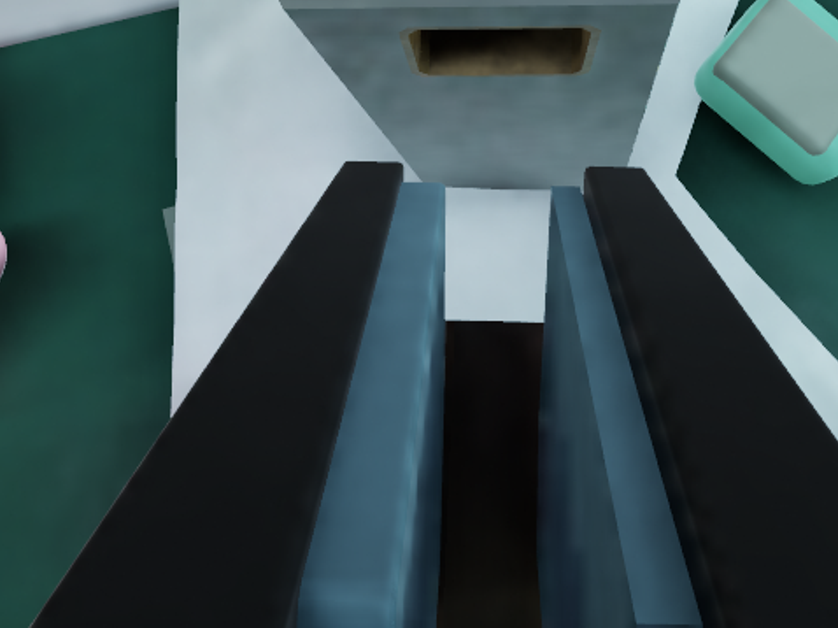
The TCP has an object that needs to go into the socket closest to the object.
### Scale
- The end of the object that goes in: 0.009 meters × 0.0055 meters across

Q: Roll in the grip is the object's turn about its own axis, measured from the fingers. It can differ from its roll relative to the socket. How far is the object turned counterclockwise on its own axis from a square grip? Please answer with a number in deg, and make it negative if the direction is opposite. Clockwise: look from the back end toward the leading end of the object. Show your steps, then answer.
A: Across its leading end, its midline runs from [439, 320] to [546, 323]
Square in the fingers, that would run from [438, 321] to [548, 323]
So it's rolled about 12° clockwise
Answer: -12
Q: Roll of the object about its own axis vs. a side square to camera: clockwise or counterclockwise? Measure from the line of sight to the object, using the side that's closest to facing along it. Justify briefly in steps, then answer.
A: Across its leading end, its midline runs from [439, 320] to [546, 323]
Square to the camera, that would run from [438, 321] to [548, 323]
So it's rolled about 13° clockwise
Answer: clockwise
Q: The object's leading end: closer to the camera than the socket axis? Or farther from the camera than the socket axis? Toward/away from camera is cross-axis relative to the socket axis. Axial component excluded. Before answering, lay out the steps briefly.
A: Leading end at [493, 322], socket at [499, 53]
Gap along the axis ≈ 21.2 mm
Pushed straight in, it lands at [499, 67]
Its miss has a component of 13.8 px farther from the camera
Scale that way ≈ 3.96 px/mm
Offset = 13.8 / 3.96 = 3.5 mm
Answer: farther
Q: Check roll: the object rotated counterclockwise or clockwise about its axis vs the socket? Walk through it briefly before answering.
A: Across its leading end, its midline runs from [439, 320] to [546, 323]
Matched to the socket, that would run from [438, 321] to [549, 323]
So it's rolled about 17° clockwise
Answer: clockwise
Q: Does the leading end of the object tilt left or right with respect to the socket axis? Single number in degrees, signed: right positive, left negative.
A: 0
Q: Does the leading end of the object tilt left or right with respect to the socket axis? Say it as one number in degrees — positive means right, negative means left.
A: 0
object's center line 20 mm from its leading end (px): [489, 586]
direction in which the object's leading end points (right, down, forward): [0.02, -0.99, 0.16]
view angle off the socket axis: 71 degrees
